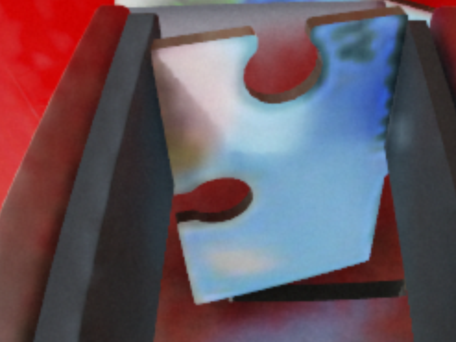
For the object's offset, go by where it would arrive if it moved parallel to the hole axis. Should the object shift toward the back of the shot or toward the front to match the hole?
Toward the back

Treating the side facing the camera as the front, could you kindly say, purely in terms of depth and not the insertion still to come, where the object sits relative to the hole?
In front of it

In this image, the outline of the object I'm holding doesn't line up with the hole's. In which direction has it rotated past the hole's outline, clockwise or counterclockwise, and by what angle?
Counterclockwise, 16.0°.

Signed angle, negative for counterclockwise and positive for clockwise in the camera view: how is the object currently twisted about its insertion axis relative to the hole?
-16.0°

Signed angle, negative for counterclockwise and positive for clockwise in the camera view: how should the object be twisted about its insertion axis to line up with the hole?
16.0°

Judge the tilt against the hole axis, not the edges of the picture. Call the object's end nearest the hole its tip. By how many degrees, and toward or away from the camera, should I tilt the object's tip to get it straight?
3.5 degrees, away from the camera.

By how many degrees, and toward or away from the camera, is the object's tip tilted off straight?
3.5 degrees, toward the camera.

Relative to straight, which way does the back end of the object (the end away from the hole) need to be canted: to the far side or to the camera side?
Camera side

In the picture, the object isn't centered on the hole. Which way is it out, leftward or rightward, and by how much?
Leftward, 6.2 mm

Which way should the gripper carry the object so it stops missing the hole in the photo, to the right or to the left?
It should carry it to the right.

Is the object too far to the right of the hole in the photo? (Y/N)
N

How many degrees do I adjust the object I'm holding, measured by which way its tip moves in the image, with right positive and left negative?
3.0°

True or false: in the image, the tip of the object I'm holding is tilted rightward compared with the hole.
False
